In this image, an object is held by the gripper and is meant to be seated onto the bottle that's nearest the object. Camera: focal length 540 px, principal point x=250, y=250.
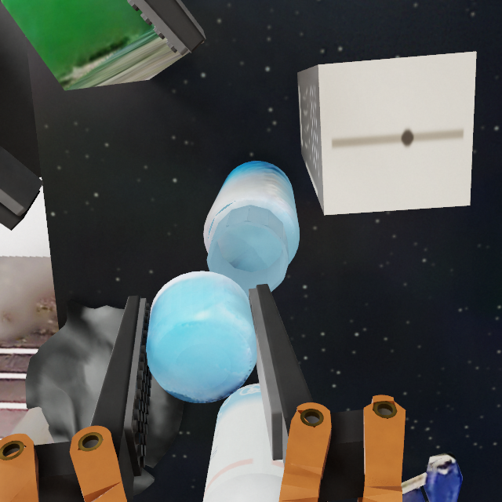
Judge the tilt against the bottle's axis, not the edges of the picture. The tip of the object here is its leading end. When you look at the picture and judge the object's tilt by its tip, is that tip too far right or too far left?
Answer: The tip is too far left.
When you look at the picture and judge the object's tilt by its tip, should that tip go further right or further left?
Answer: The tip should go further right.
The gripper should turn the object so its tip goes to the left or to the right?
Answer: So the tip goes to the right.
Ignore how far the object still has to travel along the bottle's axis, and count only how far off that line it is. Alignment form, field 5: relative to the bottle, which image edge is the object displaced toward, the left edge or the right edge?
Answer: Left edge
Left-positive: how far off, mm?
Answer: 12 mm
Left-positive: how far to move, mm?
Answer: -12 mm
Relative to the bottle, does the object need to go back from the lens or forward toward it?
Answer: Forward toward the lens, 21 mm.
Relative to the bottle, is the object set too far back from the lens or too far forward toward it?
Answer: Too far back from the lens, 21 mm.
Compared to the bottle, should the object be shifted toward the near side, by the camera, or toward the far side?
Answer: Toward the near side, 21 mm.
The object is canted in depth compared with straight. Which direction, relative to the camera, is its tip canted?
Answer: Toward the camera
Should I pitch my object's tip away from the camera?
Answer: Yes.
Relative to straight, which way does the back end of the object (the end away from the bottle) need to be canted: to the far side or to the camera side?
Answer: Camera side
